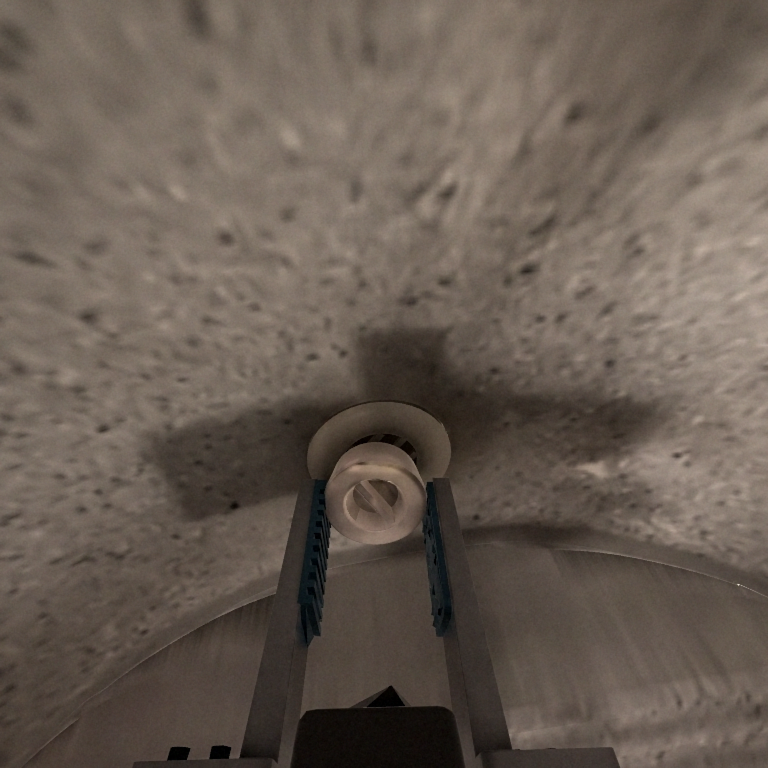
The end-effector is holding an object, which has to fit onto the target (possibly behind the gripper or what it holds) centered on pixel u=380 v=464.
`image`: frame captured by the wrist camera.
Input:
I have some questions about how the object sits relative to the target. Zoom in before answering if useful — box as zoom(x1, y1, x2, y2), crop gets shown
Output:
zoom(200, 280, 510, 590)
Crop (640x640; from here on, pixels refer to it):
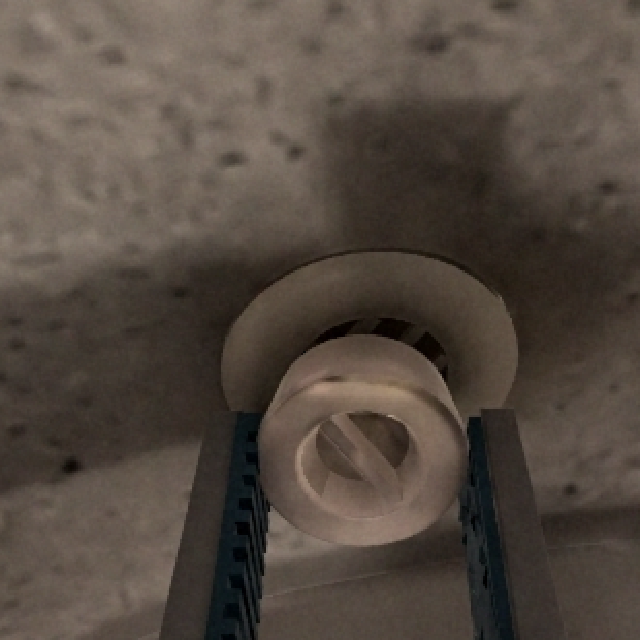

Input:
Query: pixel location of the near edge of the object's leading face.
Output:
(355, 331)

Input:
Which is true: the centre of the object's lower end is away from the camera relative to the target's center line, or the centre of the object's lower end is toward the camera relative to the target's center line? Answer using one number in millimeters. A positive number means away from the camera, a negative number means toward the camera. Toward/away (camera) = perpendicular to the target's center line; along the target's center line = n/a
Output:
-0.6

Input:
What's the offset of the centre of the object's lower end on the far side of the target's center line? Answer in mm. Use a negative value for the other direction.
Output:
-0.6

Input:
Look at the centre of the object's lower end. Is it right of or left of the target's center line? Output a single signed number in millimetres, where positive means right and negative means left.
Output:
-2.4

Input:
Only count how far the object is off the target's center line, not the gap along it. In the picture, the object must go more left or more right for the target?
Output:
More right

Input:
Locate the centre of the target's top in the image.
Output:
(372, 380)

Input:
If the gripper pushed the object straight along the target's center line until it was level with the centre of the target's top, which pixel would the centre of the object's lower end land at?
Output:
(360, 380)

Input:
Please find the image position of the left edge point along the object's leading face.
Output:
(276, 414)

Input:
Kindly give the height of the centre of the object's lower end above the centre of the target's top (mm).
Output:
7.1

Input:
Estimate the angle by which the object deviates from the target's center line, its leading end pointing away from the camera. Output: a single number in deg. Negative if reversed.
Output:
11.2

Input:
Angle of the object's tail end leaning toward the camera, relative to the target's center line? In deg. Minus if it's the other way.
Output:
11.2

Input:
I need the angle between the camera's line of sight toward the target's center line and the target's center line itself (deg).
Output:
44.5

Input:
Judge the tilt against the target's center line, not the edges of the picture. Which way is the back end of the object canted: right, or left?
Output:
It's canted left.

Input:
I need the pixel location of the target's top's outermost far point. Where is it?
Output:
(381, 473)

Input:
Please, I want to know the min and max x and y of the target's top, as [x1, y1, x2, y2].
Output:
[230, 268, 509, 474]

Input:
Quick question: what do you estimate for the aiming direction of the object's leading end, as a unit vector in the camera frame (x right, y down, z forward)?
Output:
[-0.02, -0.36, 0.93]
